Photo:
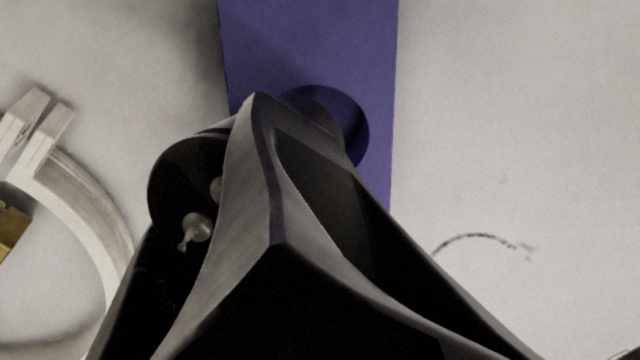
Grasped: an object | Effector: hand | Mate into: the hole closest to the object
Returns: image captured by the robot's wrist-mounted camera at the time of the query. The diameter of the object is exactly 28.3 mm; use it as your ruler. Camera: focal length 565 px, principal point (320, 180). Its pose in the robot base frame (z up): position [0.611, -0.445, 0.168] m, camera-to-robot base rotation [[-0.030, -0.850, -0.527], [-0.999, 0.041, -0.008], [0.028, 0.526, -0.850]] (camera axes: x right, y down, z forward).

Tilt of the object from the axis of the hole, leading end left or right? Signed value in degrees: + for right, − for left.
18
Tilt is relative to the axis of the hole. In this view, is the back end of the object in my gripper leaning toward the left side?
Yes
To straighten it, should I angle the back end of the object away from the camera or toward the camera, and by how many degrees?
Away from the camera, 13 degrees
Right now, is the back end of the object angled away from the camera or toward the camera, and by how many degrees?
Toward the camera, 13 degrees
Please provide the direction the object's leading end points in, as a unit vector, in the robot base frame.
[-0.23, -0.31, -0.92]
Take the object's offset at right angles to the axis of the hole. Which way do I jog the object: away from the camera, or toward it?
away
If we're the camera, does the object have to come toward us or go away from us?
away from us
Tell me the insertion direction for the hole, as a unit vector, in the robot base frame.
[0.00, 0.00, -1.00]
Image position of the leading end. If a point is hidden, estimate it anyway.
(295, 145)
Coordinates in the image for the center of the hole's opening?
(313, 137)
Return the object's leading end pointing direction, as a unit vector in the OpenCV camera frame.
[0.29, -0.30, 0.91]
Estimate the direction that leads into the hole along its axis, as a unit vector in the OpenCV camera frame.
[-0.03, -0.53, 0.85]
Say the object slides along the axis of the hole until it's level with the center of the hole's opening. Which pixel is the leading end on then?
(295, 128)
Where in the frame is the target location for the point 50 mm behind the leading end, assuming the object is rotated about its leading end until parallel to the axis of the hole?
(292, 268)
